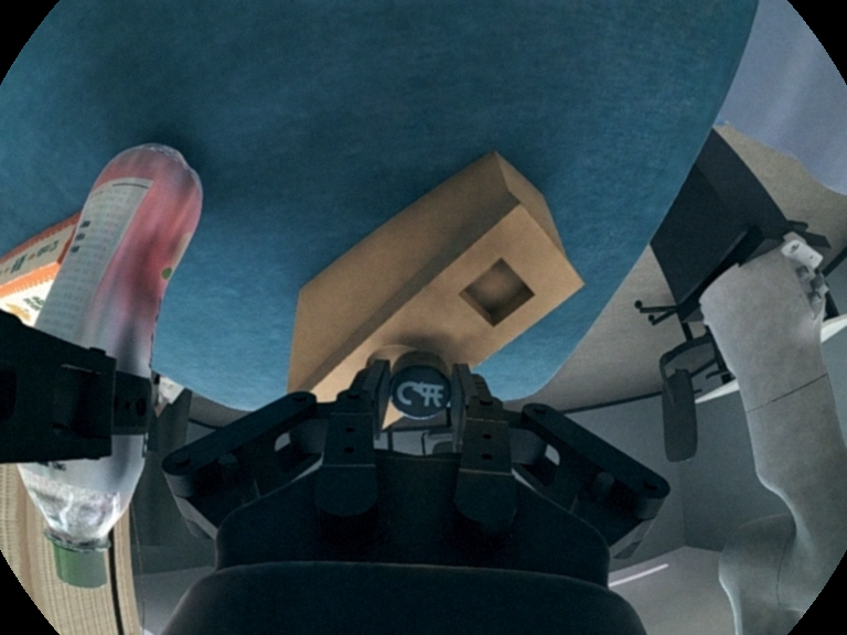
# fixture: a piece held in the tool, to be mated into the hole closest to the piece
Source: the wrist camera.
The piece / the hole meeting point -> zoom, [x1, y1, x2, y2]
[340, 270, 530, 460]
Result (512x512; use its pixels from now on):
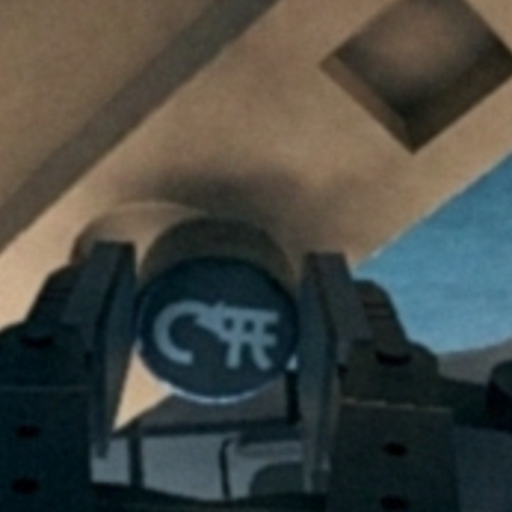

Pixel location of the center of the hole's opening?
(160, 274)

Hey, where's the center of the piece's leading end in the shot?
(217, 286)

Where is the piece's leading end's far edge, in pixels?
(210, 355)

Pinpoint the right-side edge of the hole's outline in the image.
(252, 281)

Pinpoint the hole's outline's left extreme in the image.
(68, 266)

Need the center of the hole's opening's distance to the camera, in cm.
17.7 cm

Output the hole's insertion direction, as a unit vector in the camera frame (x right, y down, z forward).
[0.02, -0.55, 0.84]

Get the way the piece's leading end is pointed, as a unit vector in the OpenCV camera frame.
[0.01, -0.28, 0.96]

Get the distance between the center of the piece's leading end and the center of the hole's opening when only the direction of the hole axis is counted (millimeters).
5 mm

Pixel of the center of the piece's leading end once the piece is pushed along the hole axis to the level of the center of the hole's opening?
(217, 268)

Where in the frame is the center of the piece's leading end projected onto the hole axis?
(158, 292)

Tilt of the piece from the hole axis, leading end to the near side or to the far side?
Far side

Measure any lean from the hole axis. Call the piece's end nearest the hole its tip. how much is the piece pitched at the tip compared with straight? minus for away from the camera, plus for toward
-17°

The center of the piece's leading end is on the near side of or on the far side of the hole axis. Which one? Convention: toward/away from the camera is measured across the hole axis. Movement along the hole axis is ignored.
Near side

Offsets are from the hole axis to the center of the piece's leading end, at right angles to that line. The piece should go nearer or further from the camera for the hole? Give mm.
Further, 3 mm.

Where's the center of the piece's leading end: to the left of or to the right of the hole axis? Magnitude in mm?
Right, 11 mm

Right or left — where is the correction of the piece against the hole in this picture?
Left

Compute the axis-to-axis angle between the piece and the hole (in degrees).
17°
